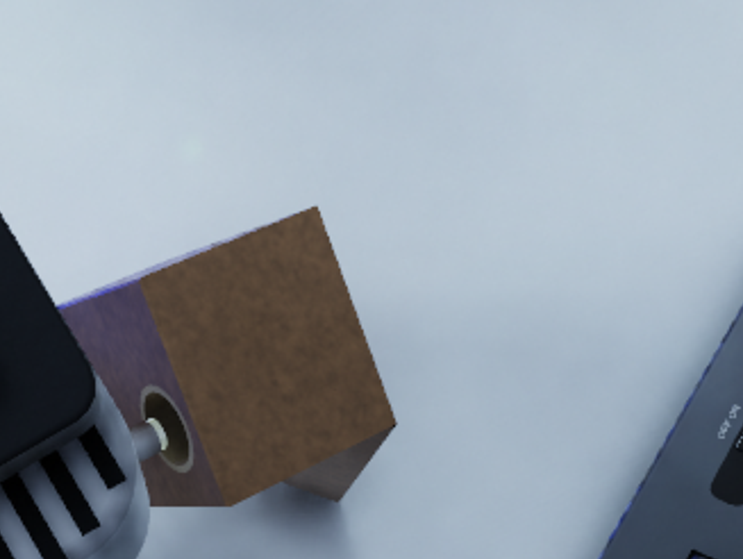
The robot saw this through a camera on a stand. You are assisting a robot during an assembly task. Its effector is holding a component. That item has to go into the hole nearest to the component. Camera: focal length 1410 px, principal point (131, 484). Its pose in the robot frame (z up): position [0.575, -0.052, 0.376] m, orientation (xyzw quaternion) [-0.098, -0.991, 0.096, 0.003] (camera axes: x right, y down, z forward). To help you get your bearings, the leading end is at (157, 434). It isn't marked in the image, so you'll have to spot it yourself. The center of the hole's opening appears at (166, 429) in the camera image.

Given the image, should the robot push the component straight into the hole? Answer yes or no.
Yes. It's lined up and straight, so push it straight in.

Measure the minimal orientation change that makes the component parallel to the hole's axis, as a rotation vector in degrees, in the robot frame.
[0, 0, -1]

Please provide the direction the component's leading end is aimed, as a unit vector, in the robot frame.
[-0.90, -0.30, -0.32]

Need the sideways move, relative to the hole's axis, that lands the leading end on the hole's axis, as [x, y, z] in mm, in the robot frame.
[0.1, -0.1, -0.1]

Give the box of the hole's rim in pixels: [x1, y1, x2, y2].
[144, 391, 189, 466]

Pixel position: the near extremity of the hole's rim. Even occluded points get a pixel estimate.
(182, 421)

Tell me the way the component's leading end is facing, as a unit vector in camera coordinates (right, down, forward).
[0.83, -0.40, 0.39]

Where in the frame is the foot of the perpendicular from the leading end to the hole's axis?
(156, 433)

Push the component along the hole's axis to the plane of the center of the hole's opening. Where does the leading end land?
(167, 429)
